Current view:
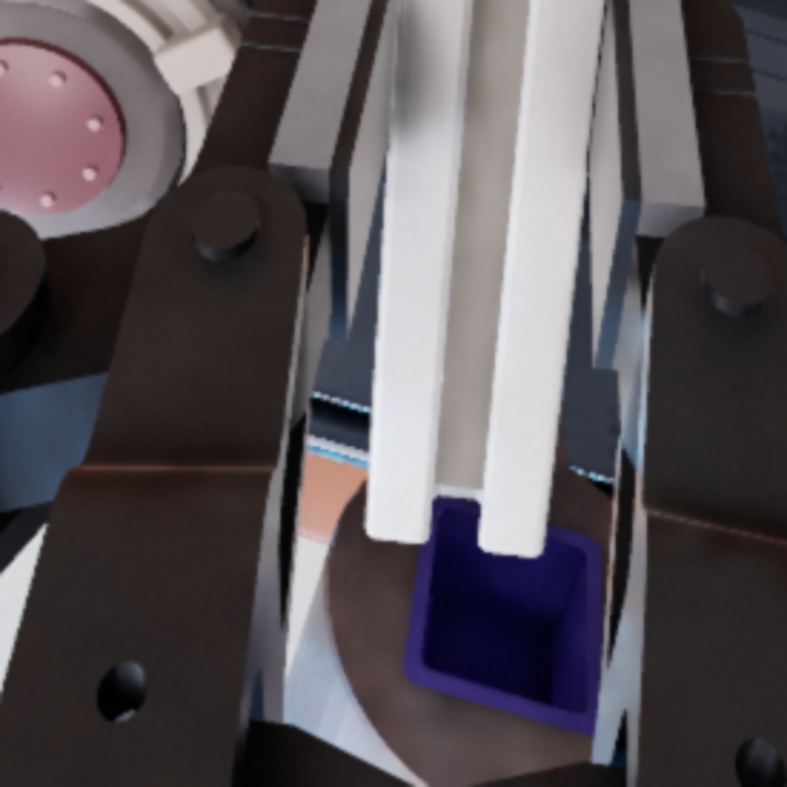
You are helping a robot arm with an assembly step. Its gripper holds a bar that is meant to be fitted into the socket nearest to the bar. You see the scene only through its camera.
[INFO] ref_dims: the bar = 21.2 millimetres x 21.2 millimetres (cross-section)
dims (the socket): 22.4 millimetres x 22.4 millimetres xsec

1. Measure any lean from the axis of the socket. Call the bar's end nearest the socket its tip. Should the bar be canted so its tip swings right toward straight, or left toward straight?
Left

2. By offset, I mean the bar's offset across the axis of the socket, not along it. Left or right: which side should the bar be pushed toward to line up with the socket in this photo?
right

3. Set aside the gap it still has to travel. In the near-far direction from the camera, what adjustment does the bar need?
Move it farther from the camera.

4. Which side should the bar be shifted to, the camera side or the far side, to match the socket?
The far side, 10 mm.

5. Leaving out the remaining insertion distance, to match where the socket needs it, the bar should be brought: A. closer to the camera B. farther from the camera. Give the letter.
B
